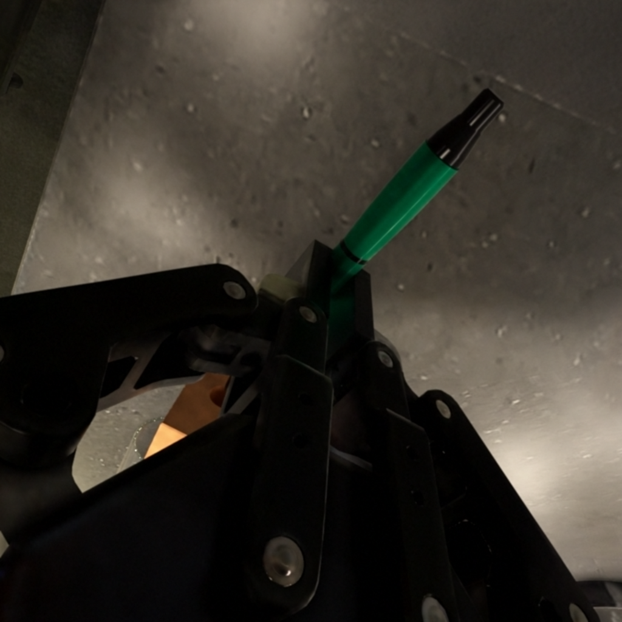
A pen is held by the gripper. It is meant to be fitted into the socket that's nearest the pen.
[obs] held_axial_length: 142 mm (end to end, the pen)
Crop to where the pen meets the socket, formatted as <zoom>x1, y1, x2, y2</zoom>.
<zoom>170, 340, 270, 440</zoom>
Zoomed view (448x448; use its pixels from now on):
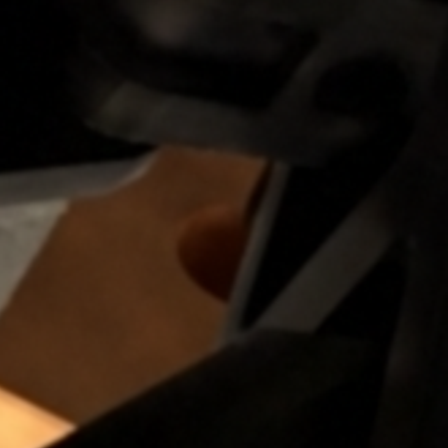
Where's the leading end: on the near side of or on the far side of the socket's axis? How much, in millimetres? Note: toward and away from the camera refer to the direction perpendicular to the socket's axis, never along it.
far side, 2.8 mm
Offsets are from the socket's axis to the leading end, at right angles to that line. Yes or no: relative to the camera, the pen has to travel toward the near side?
Yes
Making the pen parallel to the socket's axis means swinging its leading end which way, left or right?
right
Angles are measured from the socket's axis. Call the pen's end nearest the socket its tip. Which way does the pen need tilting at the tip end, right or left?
Right
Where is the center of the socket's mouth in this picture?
x=232, y=255
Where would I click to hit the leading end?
x=258, y=222
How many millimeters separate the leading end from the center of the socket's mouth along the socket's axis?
2.5 mm
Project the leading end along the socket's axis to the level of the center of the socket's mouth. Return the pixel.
x=249, y=238
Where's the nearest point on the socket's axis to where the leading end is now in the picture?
x=241, y=240
